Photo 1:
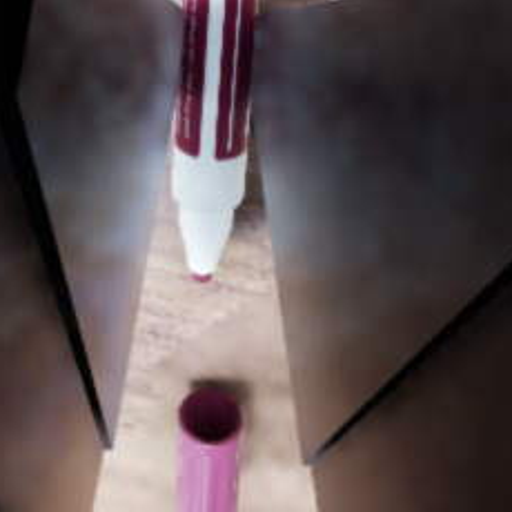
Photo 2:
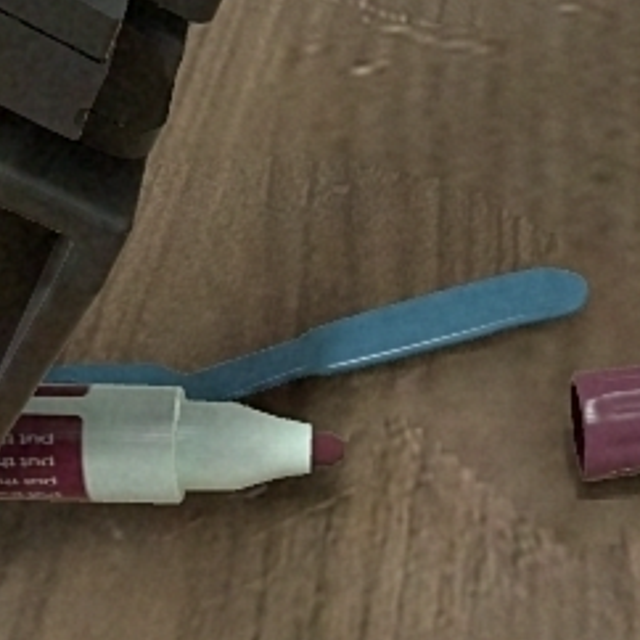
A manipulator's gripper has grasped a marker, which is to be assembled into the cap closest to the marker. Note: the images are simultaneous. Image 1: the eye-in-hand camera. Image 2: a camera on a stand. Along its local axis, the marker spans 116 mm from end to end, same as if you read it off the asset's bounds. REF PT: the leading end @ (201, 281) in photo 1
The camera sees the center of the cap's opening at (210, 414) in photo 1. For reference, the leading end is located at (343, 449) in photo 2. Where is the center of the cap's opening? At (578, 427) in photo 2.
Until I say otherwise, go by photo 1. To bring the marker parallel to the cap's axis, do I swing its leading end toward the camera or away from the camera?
Toward
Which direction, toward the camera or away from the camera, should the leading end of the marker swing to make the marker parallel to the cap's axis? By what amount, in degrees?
Toward, 12 degrees
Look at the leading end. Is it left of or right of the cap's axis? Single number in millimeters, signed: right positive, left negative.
-4.2
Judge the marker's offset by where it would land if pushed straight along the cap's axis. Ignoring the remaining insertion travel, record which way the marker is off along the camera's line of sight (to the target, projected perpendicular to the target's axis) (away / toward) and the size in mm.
Toward, 6.5 mm
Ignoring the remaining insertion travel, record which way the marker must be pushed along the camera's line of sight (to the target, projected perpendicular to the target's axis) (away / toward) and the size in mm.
Away, 6.5 mm
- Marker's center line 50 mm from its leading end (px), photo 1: (214, 87)
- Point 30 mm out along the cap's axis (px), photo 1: (217, 290)
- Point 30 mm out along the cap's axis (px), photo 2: (385, 451)
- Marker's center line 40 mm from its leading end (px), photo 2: (72, 442)
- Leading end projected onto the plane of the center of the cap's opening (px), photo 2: (582, 419)
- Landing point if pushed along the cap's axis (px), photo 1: (192, 437)
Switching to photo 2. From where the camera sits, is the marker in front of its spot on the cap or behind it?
in front
